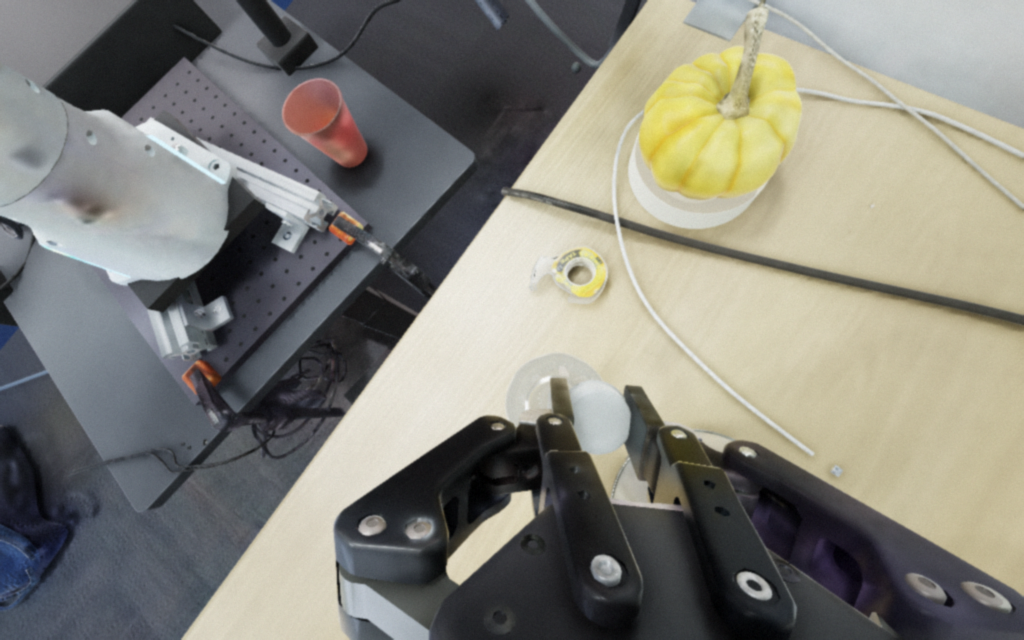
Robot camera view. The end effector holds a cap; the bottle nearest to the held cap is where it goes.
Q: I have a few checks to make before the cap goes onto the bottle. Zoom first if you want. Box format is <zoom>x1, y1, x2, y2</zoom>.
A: <zoom>490, 300, 730, 540</zoom>
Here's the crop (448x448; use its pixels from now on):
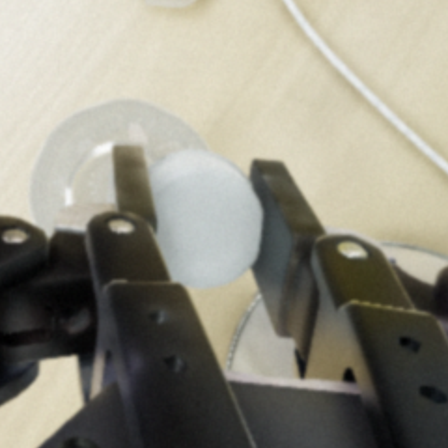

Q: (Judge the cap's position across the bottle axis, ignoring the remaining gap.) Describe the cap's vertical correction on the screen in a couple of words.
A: Move it up

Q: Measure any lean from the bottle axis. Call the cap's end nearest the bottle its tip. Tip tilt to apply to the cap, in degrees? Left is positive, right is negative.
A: -4°

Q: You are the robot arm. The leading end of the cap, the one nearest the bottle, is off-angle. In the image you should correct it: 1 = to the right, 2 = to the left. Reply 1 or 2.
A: 1

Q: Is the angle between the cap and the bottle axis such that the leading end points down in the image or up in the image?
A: up

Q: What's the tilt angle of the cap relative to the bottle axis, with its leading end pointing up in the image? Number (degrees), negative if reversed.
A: 14
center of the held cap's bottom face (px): (193, 211)
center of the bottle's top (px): (120, 198)
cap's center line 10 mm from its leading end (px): (200, 225)
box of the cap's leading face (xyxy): [129, 149, 258, 273]
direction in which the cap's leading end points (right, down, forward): [0.06, -0.05, 1.00]
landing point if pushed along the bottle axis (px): (187, 208)
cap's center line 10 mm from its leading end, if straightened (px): (196, 213)
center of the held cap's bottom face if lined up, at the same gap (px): (117, 200)
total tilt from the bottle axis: 15 deg
